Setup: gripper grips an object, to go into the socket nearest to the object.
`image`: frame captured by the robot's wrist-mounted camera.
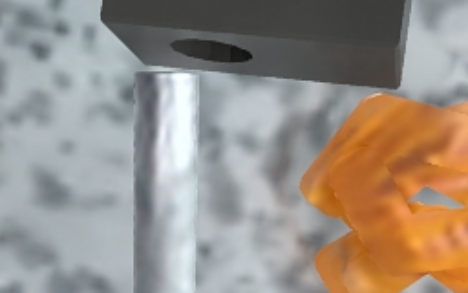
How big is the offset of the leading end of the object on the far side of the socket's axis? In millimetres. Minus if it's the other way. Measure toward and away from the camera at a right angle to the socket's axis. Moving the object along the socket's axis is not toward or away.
+0.4
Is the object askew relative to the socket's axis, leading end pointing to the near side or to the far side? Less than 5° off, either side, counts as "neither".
near side
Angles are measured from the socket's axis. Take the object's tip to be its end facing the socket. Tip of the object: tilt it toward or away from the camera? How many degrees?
Away, 15°
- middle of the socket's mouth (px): (211, 51)
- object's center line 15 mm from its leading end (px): (165, 194)
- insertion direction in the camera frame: [0.14, -0.99, 0.03]
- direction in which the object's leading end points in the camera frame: [0.03, -0.97, -0.24]
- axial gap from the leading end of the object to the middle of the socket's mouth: 3.5 mm
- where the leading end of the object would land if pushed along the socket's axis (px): (170, 45)
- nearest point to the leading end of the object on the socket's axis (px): (207, 79)
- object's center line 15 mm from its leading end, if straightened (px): (149, 194)
